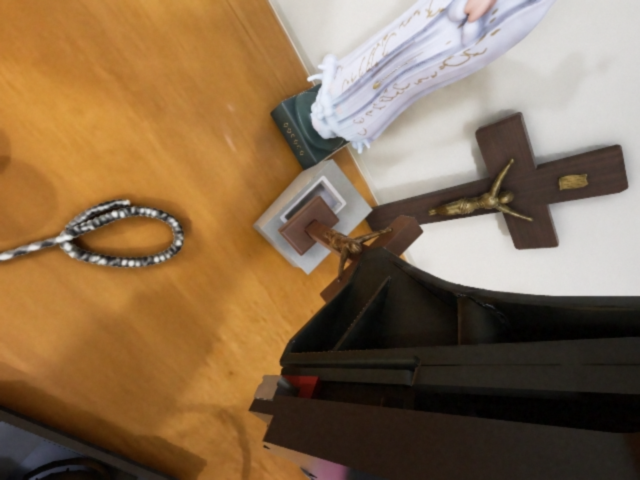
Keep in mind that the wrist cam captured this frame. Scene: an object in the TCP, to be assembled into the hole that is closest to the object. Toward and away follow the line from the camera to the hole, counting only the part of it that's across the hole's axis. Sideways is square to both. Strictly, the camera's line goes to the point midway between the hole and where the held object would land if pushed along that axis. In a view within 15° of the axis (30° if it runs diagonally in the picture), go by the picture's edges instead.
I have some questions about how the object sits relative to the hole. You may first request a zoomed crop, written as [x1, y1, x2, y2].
[240, 150, 380, 290]
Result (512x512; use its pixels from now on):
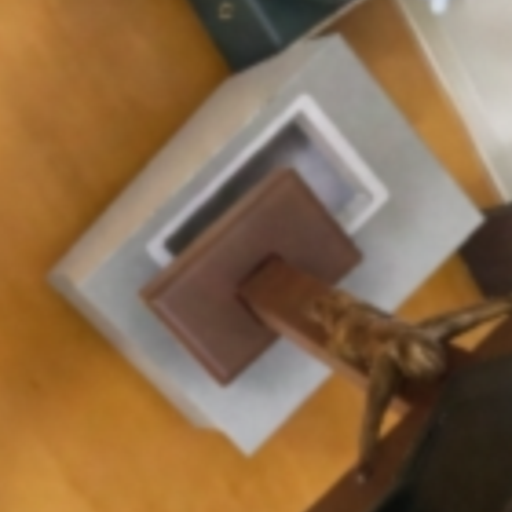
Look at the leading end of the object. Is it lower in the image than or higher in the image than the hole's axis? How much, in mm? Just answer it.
16.4 mm lower
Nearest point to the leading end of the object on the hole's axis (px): (280, 223)
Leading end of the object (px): (245, 272)
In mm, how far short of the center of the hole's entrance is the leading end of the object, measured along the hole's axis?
Unclear from this far: probably 0 to 13 mm. A closer look would help.
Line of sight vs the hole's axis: 17 degrees
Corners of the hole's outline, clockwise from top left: (160, 244), (300, 108), (376, 198), (243, 330)
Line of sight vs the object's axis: 17 degrees
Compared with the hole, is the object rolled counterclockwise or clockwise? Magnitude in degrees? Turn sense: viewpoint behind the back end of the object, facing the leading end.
2 degrees clockwise
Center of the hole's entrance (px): (271, 220)
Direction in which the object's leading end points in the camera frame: [-0.31, -0.18, 0.93]
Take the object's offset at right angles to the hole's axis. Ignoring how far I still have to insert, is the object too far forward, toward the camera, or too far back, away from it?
It's too far forward.
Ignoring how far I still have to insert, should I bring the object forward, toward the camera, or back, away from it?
I should bring it back.
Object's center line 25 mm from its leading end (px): (271, 285)
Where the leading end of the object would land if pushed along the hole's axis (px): (237, 268)
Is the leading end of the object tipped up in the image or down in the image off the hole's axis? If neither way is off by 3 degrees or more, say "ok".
ok
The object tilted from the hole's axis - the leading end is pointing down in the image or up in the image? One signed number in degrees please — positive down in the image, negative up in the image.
1
